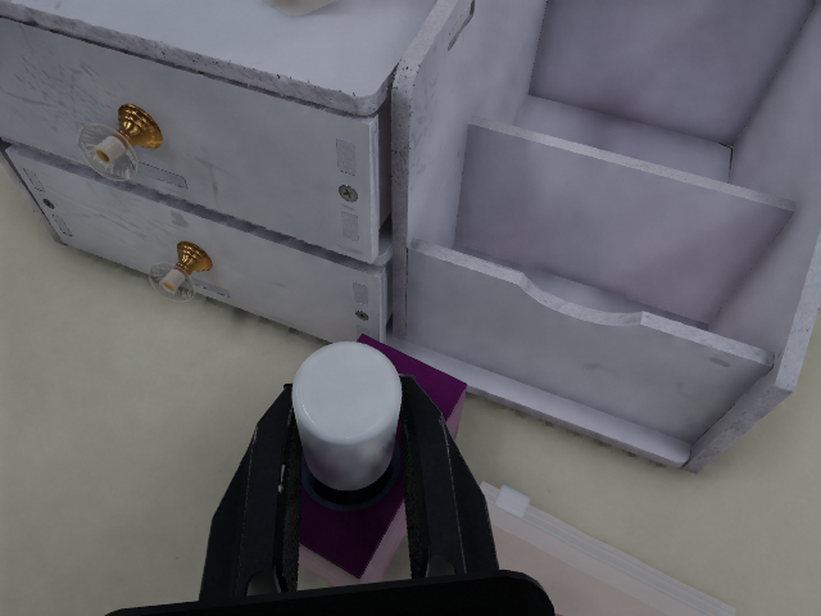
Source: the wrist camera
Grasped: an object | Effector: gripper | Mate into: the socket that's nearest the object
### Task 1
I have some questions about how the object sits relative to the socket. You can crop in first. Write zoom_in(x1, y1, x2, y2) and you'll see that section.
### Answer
zoom_in(240, 330, 470, 560)
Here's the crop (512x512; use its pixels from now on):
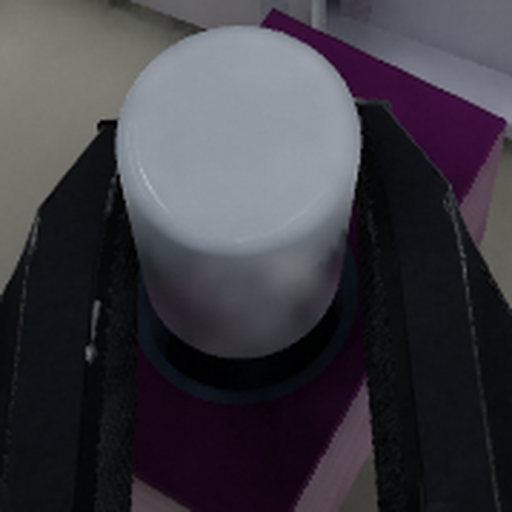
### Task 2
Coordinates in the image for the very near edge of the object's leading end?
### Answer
[259, 357]
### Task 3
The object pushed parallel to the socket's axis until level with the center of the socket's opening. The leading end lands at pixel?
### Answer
[247, 281]
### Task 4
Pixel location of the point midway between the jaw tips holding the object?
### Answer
[241, 120]
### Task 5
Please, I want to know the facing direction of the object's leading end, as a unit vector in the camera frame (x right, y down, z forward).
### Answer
[-0.08, 0.49, 0.87]
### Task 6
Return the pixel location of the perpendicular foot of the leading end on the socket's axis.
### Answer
[240, 266]
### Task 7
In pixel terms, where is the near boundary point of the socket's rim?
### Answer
[261, 388]
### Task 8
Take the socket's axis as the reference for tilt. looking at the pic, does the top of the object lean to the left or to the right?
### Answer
right
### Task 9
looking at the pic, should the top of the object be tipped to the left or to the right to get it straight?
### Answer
left
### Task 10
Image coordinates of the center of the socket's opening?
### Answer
[244, 289]
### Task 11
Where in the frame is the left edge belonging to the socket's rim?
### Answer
[143, 309]
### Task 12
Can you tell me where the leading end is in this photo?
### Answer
[243, 258]
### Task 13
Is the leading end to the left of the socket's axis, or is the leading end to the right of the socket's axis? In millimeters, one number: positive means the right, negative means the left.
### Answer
0
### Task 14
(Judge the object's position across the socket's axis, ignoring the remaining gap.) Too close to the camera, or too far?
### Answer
Too far.
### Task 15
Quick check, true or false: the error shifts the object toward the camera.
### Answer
False
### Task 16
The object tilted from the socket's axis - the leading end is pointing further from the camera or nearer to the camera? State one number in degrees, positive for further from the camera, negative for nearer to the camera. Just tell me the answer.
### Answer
7
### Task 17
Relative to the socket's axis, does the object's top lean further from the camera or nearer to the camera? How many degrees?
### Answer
Nearer, 7 degrees
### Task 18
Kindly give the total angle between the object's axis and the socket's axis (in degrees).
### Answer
7 degrees
